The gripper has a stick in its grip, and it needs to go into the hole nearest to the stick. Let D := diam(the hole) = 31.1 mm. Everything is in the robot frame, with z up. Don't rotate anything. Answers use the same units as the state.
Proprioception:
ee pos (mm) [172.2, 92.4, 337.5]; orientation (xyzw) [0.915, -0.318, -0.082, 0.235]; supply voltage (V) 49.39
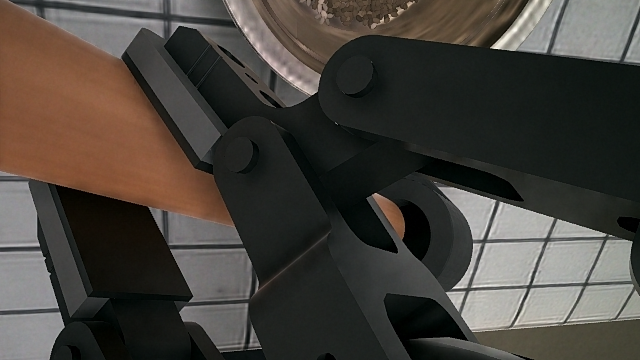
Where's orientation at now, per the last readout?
[0.915, -0.318, -0.082, 0.235]
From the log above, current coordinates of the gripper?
[172.2, 92.4, 337.5]
